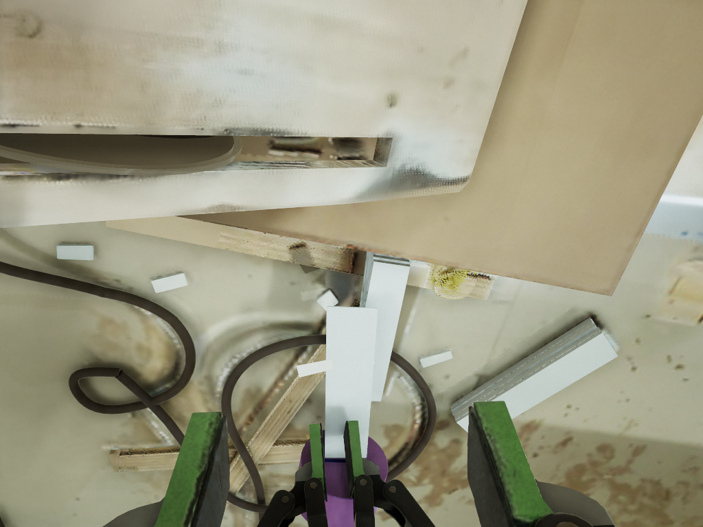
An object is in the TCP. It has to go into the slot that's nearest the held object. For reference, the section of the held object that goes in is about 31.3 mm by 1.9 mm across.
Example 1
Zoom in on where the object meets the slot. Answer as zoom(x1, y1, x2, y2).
zoom(250, 290, 440, 480)
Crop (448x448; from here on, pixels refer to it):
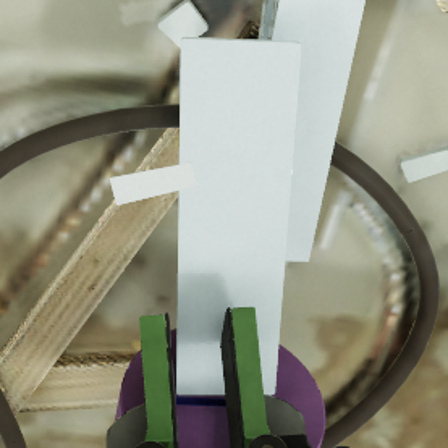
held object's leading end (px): (225, 394)
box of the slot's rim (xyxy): [173, 397, 274, 407]
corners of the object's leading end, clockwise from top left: (176, 393), (274, 391), (275, 395), (176, 397)
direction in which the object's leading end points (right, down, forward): [-0.02, 0.92, 0.39]
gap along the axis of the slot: 0.002 m
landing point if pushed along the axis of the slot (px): (224, 398)
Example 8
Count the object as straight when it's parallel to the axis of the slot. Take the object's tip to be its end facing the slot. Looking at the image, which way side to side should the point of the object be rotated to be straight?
Left
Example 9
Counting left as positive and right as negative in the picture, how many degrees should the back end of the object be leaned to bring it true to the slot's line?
-9.8°
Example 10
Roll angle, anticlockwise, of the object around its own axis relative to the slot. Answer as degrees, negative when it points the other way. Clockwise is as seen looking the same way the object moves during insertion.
-3.2
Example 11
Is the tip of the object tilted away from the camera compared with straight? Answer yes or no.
no
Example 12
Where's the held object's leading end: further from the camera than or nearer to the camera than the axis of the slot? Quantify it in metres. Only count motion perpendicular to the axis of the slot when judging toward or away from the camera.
0.002 m further
